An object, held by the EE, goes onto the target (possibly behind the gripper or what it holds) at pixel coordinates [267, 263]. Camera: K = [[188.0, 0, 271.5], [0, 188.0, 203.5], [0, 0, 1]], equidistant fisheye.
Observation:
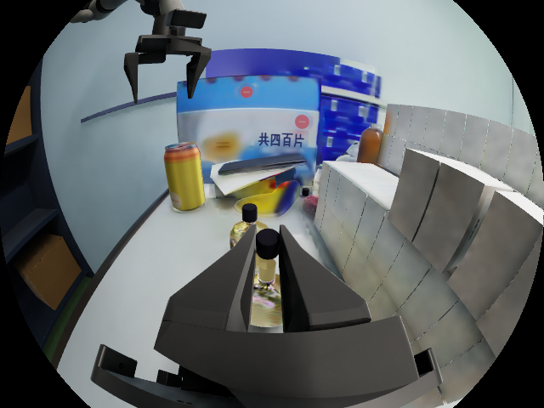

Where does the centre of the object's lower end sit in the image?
(267, 250)

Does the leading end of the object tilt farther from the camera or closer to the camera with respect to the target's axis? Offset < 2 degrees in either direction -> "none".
farther

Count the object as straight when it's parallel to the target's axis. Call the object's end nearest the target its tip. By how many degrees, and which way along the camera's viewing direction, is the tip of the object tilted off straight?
12° away from the camera

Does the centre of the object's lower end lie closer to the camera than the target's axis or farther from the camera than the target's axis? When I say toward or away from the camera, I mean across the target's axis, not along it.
farther

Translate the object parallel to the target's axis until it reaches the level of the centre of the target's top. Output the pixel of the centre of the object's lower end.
(267, 256)

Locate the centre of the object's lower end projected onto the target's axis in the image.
(267, 257)

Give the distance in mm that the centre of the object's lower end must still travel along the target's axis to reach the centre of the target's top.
5.3 mm

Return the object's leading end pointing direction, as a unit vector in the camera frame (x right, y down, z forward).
[-0.03, 0.77, 0.64]

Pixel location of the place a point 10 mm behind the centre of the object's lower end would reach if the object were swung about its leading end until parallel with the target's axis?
(268, 238)

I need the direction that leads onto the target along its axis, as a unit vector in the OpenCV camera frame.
[-0.03, 0.89, 0.46]

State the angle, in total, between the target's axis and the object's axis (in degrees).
12

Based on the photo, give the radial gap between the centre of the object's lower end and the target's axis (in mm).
6.2
